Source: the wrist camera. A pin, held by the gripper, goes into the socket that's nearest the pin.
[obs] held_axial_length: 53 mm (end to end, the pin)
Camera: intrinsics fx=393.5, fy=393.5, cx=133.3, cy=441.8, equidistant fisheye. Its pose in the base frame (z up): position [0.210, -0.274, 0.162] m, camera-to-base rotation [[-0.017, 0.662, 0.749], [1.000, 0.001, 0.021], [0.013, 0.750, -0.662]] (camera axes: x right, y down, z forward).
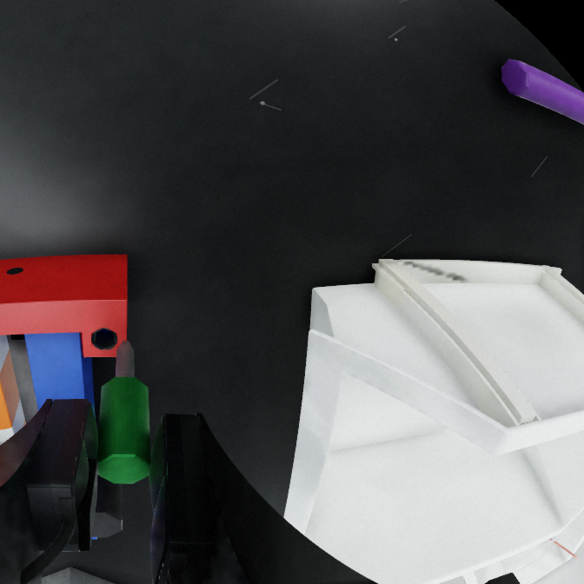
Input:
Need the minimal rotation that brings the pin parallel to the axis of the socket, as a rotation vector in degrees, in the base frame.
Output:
[0, -4, 0]

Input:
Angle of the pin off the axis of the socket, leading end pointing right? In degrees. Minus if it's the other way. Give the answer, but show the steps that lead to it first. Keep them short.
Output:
Leading end at x=125, y=343
50 mm back along its center line: x=123, y=461
If it were straight, that would be at x=125, y=453
The difference has a component of 0.8 px left
At about 3.82 px/mm, that's 0.8 / 3.82 = 0.2 mm
Its back end leans asin(0.2 / 50) = 0° that way
So: 0

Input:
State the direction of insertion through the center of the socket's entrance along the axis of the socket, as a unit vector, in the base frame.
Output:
[0.00, 0.00, -1.00]

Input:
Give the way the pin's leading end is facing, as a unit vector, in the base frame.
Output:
[-0.07, 0.01, -1.00]

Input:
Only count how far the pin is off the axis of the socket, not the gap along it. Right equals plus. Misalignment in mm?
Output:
7.6 mm

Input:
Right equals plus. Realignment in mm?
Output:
-7.6 mm

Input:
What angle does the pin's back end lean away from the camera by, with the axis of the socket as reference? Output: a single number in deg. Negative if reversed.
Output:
4

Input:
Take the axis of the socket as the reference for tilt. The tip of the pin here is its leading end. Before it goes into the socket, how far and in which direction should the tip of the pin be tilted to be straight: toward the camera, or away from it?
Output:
4° away from the camera

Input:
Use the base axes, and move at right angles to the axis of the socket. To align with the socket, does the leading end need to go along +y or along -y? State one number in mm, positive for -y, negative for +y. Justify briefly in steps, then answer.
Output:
Move right ≈ -7.6 mm, along [0.05, 1.00, 0.00]
Move farther from the camera ≈ 0.6 mm, along [1.00, -0.05, 0.00]
y: -7.6 × 1.0 + 0.6 × -0.05 = -7.6 mm
So: 7.6

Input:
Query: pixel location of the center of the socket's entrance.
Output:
x=104, y=339

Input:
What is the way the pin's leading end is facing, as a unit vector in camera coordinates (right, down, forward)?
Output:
[0.00, -0.80, 0.60]

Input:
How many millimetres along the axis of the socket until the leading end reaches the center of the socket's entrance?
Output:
2.6 mm

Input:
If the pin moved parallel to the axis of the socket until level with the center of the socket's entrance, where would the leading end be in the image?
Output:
x=125, y=339
